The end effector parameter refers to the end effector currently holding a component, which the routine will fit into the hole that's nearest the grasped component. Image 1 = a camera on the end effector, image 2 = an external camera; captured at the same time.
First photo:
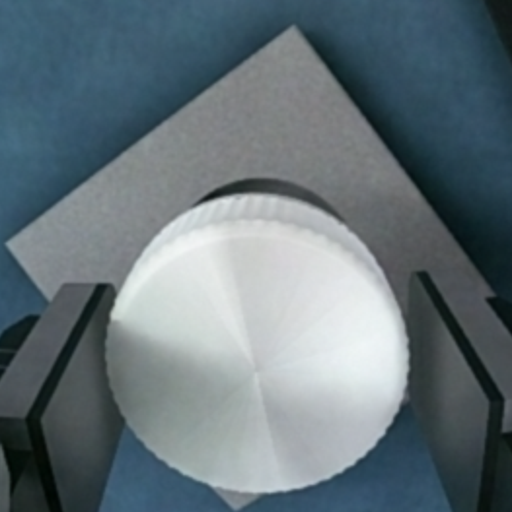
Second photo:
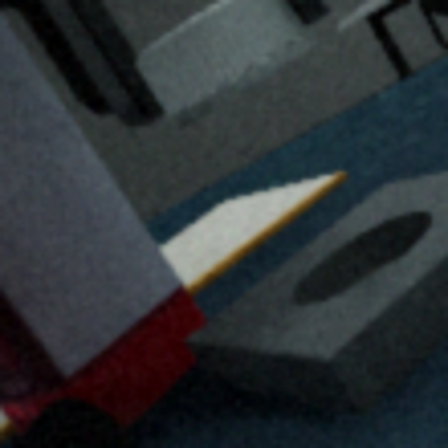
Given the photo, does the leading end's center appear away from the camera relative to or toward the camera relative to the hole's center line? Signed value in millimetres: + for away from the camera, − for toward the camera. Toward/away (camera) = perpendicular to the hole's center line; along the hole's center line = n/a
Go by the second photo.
-7.1
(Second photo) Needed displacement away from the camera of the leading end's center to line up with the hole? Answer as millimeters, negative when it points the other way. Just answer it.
7.1
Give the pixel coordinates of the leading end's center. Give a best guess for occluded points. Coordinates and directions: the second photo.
[248, 87]
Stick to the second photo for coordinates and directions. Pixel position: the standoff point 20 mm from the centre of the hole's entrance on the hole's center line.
[322, 194]
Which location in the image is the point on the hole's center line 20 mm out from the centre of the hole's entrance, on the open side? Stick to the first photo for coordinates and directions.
[262, 299]
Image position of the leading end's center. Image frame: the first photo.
[259, 322]
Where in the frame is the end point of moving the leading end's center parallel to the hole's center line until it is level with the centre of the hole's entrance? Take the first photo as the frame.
[264, 242]
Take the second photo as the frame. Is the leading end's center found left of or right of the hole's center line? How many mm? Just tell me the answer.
left, 1.5 mm
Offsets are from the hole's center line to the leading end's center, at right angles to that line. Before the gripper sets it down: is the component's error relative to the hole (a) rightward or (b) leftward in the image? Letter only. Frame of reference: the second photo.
b
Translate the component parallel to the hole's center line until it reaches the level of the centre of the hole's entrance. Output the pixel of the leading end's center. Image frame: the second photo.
[360, 265]
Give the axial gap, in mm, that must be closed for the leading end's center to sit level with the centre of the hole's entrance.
53.9 mm
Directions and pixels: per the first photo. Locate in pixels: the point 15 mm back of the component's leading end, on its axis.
[258, 360]
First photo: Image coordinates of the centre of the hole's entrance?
[263, 272]
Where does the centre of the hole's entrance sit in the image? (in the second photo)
[361, 256]
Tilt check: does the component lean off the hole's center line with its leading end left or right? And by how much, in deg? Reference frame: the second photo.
right, 1°
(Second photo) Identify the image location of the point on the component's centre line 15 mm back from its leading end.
[214, 34]
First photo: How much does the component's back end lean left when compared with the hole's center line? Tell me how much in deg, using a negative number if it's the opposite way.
-1
